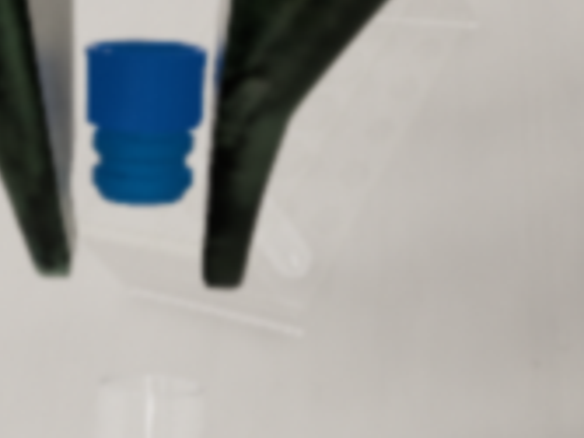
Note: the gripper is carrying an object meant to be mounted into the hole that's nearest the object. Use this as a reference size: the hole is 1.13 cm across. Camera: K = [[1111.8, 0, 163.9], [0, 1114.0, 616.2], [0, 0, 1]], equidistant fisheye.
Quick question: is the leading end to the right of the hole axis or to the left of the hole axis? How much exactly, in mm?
2.0 mm left
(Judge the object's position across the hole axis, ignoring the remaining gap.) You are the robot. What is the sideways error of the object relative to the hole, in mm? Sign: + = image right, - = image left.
-2.0 mm
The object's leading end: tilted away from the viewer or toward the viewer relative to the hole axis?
Away
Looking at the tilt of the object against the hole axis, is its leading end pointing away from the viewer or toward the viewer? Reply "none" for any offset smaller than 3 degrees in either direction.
Away
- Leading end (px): [141, 195]
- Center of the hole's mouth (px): [150, 384]
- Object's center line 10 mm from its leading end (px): [144, 107]
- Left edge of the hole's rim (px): [100, 382]
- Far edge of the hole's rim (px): [150, 376]
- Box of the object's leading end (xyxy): [91, 183, 191, 208]
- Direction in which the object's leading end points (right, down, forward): [-0.04, 0.81, 0.59]
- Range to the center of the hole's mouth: 12.6 cm
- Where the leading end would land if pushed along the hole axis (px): [132, 383]
